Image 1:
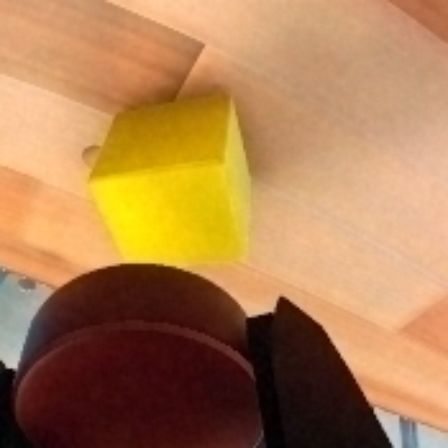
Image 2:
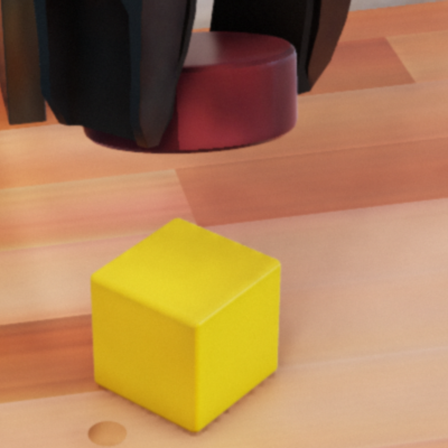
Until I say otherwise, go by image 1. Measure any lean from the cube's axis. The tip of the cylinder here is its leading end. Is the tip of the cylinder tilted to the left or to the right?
The tip is tilted to the left.
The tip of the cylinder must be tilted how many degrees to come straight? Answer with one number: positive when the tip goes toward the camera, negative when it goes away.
+16°
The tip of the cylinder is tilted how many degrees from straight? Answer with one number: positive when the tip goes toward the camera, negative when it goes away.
-16°
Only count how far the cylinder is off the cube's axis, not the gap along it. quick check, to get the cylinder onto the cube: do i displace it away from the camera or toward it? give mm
toward the camera, 2.1 mm
